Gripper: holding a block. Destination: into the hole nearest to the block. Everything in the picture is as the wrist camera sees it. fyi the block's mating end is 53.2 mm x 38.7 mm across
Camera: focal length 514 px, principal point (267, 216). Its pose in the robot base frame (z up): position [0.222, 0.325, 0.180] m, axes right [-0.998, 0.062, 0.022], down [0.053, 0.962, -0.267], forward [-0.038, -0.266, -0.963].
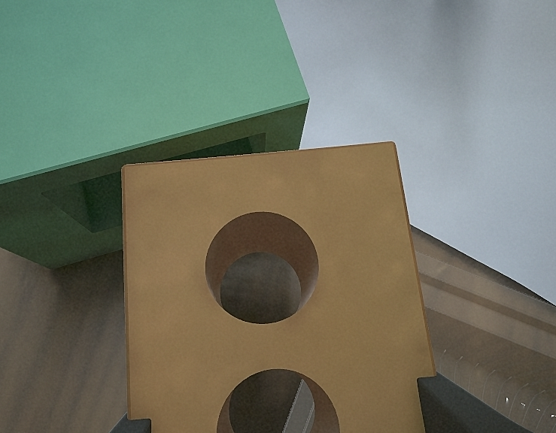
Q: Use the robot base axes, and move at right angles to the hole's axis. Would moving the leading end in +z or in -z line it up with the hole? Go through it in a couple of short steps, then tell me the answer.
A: Move right ≈ -21.7 mm, along [-0.97, -0.23, 0.01]
Move away from the camera ≈ 22.0 mm, along [-0.01, 0.00, -1.00]
z: -21.7 × 0.01 + 22.0 × -1.0 = -22.2 mm
Final answer: -z
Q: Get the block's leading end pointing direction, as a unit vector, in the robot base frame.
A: [0.04, -1.00, 0.00]
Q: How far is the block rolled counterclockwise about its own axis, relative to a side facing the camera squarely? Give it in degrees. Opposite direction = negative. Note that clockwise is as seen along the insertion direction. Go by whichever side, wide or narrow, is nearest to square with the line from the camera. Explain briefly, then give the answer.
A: Across its leading end, its midline runs from (141, 194) to (374, 173)
Square to the camera, that would run from (142, 195) to (375, 171)
So it's rolled about 2° clockwise
Final answer: -2
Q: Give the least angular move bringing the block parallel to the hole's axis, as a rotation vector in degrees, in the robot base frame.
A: [0, 0, 11]
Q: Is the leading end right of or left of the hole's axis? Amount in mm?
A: Right, 21.7 mm
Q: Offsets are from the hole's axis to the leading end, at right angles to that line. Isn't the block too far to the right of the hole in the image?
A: Yes
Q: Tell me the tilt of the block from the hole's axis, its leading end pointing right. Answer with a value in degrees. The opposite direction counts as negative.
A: 11
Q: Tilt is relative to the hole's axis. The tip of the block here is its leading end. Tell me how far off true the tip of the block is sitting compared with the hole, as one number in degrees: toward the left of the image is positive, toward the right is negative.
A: -11°
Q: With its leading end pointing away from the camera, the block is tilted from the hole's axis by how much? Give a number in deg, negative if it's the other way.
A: 0
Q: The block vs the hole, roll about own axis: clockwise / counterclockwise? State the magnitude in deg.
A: 0 degrees
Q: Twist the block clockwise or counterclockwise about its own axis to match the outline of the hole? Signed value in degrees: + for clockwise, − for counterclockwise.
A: 0
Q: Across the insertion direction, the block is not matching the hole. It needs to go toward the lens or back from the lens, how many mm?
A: Back from the lens, 22.0 mm.
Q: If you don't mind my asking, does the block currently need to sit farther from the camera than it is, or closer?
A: farther
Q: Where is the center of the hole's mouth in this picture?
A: (168, 188)
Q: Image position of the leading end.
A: (259, 183)
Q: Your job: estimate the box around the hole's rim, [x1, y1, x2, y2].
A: [39, 131, 265, 233]
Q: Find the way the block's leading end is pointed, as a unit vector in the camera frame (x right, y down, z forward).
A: [-0.10, -0.96, 0.26]
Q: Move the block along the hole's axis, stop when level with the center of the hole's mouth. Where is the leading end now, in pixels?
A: (243, 133)
